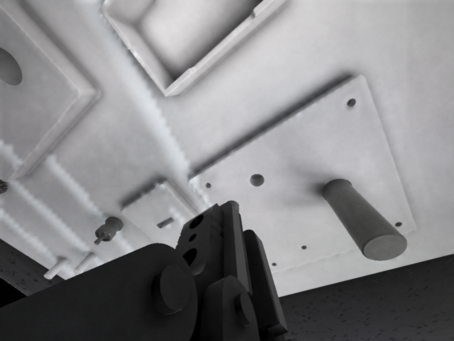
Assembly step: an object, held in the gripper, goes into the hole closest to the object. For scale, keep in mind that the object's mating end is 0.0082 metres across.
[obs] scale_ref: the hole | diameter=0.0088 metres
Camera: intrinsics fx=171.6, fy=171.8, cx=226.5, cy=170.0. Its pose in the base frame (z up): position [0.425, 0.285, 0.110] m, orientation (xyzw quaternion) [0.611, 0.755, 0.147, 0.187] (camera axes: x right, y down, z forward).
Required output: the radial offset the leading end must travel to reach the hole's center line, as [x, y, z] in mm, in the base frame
[-8.4, 13.0, 0.0]

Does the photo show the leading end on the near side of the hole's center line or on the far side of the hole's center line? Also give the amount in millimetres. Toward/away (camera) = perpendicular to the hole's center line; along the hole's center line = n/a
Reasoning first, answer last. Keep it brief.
Leading end at (231, 206), hole at (256, 180)
Gap along the axis ≈ 20.2 mm
Pushed straight in, it lands at (234, 186)
Its miss has a component of 7.1 px to the far side
Scale that way ≈ 1.33 px/mm
Offset = 7.1 / 1.33 = 5.3 mm
=> Far side, 5.3 mm

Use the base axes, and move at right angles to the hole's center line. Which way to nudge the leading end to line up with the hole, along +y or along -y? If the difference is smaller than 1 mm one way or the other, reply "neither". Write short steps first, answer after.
Move right ≈ 14.5 mm, along [-0.22, 0.98, 0.00]
Move to the far side ≈ -5.3 mm, along [0.98, 0.22, 0.00]
y: 14.5 × 0.98 + -5.3 × 0.22 = 13.0 mm
=> +y

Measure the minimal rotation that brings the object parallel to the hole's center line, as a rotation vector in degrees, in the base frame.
[1, 2, 0]

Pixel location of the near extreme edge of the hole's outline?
(257, 174)

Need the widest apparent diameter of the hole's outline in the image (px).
14 px

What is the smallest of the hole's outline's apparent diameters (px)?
12 px

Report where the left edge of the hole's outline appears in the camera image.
(249, 180)

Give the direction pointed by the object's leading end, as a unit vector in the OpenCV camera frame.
[0.08, -0.42, 0.90]

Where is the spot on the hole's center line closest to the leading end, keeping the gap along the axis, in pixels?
(258, 199)

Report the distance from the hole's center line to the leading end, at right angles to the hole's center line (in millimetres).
15.4 mm
